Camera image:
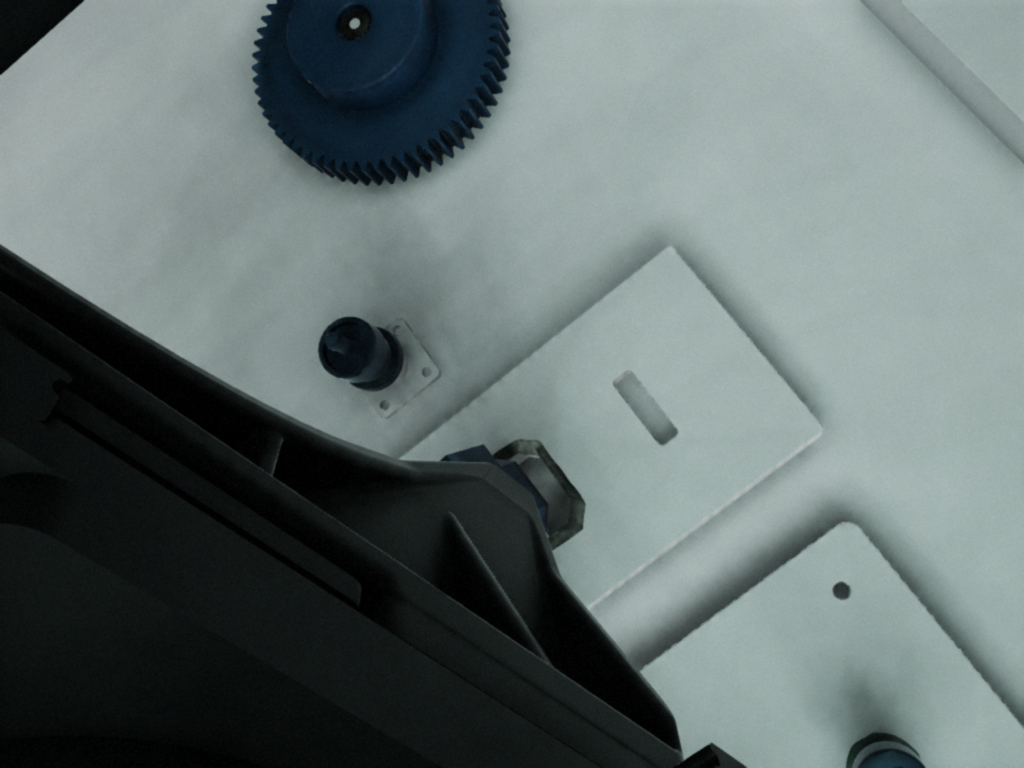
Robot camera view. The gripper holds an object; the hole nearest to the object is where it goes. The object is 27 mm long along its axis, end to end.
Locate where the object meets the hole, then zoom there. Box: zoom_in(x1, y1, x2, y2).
zoom_in(430, 420, 590, 580)
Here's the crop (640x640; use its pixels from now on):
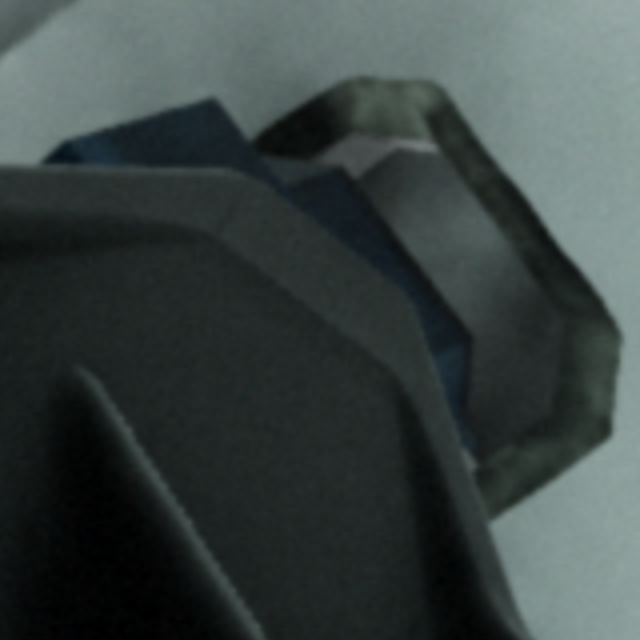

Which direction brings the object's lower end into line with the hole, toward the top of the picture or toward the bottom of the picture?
Up

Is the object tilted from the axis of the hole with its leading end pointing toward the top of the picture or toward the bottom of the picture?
Up

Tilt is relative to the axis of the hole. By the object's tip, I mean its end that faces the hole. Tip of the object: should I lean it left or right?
Left.

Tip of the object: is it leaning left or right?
Right.

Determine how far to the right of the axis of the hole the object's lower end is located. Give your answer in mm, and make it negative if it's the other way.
-3.0

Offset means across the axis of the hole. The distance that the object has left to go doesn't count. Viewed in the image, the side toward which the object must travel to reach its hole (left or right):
Right
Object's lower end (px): (347, 302)
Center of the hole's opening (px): (424, 287)
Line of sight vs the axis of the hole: 14.1°
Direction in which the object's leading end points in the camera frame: [0.40, -0.07, 0.91]

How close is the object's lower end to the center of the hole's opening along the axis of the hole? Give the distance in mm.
Unclear from nearly end-on: roughly 0 to 13 mm. A side view would help.
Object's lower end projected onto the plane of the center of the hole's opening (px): (368, 307)
